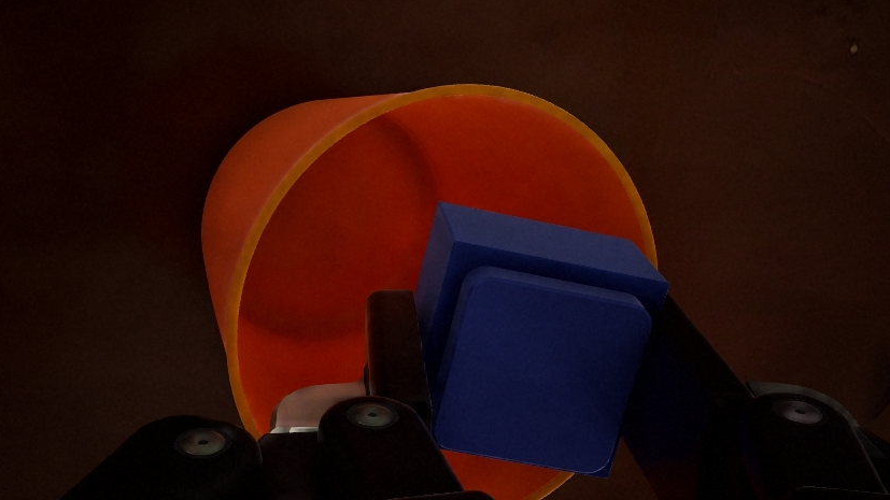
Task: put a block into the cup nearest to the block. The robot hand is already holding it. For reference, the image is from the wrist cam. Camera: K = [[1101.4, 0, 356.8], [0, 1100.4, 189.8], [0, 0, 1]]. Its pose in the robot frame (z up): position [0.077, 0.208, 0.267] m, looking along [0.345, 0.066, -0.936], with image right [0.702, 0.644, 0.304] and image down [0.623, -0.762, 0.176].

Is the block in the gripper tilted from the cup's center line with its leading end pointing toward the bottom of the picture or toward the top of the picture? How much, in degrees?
Up, 6 degrees
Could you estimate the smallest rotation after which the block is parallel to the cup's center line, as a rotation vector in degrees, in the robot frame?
[-14, 7, 0]
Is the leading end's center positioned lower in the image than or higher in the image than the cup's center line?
Higher
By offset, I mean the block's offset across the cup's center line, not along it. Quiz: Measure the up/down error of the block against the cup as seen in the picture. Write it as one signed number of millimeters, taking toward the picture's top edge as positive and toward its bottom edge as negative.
+2.6 mm
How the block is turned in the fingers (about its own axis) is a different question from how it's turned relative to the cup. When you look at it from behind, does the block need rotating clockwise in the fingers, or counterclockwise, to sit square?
counterclockwise
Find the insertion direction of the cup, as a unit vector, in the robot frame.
[0.00, 0.00, -1.00]
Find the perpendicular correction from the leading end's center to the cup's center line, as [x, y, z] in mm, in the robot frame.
[-2.6, -5.9, 0.0]
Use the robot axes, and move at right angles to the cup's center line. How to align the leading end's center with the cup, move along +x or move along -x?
-x
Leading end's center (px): [509, 312]
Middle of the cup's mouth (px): [455, 317]
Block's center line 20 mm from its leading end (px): [535, 366]
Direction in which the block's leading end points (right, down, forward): [-0.05, -0.28, 0.96]
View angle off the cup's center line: 28 degrees
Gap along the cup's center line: 8.1 mm
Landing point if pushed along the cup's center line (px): [488, 299]
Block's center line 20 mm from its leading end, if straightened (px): [570, 352]
